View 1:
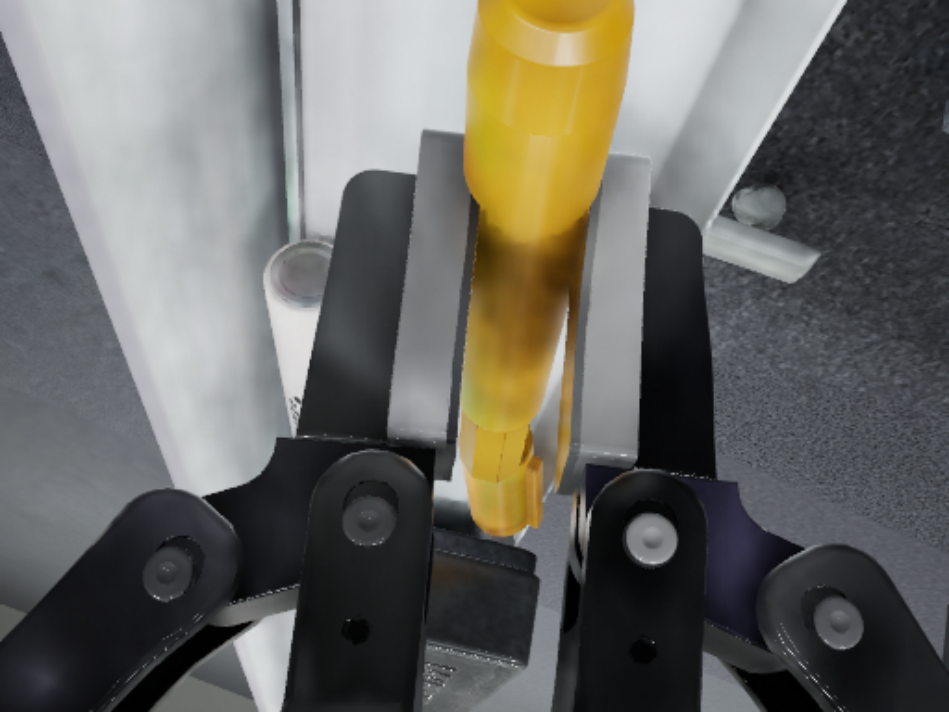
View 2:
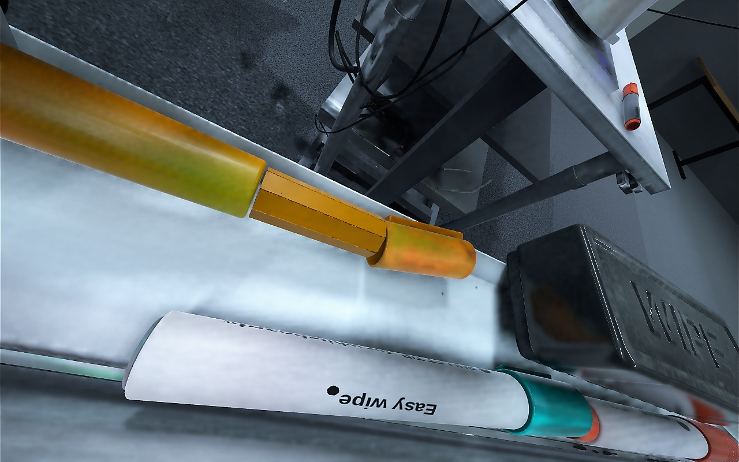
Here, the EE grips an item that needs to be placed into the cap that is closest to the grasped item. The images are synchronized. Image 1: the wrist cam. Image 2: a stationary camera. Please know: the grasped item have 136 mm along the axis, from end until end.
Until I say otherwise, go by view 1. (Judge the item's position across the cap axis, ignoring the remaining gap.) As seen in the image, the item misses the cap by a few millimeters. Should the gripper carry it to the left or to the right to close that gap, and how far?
To the right, 1.1 mm
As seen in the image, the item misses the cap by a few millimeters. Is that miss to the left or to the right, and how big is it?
To the left, 1.1 mm
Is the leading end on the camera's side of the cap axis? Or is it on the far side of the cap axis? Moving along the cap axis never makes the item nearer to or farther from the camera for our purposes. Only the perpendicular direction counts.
camera's side
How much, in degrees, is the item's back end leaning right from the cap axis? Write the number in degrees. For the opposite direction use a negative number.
4
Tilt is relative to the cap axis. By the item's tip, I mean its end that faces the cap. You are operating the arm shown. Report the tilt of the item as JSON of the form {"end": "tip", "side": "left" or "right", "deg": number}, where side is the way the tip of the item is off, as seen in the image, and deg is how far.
{"end": "tip", "side": "left", "deg": 4}
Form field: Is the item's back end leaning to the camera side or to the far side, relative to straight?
The back end leans 8° to the camera side.
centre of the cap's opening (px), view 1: [495, 439]
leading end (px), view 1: [491, 452]
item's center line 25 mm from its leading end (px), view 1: [497, 412]
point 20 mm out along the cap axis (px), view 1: [492, 395]
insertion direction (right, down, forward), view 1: [0.05, 0.51, 0.86]
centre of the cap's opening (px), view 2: [375, 243]
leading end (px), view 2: [374, 236]
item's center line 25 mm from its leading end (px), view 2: [298, 207]
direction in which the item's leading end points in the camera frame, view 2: [0.84, 0.33, 0.43]
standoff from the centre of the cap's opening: 2.7 mm
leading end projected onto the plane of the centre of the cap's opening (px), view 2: [381, 238]
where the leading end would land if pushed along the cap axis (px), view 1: [491, 457]
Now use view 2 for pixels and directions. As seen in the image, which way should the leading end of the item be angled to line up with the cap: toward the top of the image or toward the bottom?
top
